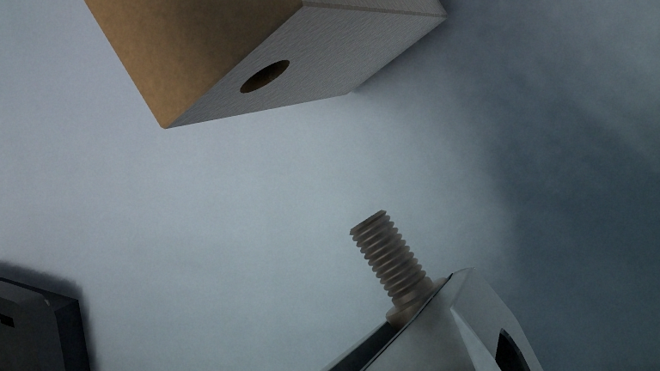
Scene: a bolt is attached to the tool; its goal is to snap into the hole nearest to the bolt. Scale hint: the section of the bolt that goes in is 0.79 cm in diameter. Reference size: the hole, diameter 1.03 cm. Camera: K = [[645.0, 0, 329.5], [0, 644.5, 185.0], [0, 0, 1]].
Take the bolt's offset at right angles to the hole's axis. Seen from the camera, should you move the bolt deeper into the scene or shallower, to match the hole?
Shallower
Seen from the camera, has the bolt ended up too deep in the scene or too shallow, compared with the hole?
Too deep
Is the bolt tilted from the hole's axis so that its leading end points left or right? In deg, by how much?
1 degree left
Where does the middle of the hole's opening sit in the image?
[264, 76]
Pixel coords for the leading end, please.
[365, 219]
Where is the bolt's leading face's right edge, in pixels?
[384, 207]
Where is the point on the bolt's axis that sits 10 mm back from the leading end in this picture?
[396, 267]
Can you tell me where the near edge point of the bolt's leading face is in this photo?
[365, 219]
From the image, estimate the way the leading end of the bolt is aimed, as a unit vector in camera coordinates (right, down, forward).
[-0.54, -0.84, 0.09]
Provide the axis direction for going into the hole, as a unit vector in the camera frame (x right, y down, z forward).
[-0.53, -0.85, 0.07]
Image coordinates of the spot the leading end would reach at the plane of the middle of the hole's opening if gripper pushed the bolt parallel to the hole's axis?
[275, 74]
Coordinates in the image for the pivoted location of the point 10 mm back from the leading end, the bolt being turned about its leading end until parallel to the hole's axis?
[395, 267]
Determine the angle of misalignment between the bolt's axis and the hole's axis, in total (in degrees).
1
